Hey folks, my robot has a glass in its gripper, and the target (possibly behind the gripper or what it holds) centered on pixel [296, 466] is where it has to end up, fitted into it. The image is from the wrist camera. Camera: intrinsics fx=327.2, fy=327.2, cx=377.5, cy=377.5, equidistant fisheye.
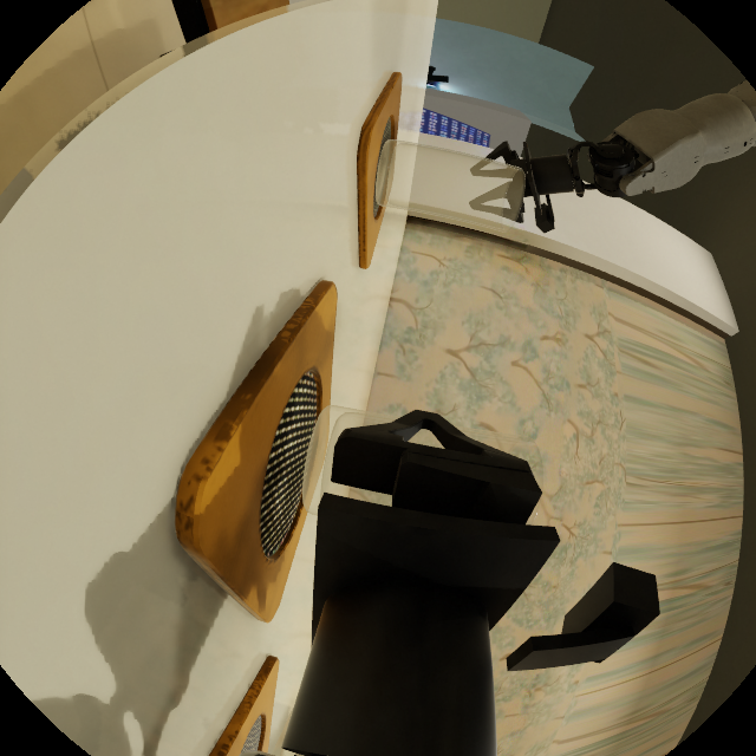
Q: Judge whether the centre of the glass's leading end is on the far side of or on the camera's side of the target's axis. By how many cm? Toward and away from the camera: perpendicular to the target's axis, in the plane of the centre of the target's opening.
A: Hard to tell from this view: somewhere between 0.9 cm to the far side and 2.2 cm to the far side. I'd look again from closer, or from another side.

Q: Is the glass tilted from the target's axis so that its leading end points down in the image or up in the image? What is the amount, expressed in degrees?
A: 1 degree down

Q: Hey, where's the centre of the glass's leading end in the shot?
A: x=316, y=458

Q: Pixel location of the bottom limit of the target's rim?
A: x=278, y=557

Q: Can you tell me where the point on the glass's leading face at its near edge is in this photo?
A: x=305, y=454

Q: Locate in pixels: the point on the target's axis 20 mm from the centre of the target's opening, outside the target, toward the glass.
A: x=335, y=475

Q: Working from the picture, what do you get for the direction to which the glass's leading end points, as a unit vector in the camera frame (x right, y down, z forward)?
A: [-0.98, -0.17, 0.04]

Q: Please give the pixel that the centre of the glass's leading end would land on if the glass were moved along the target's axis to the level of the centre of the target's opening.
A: x=306, y=456
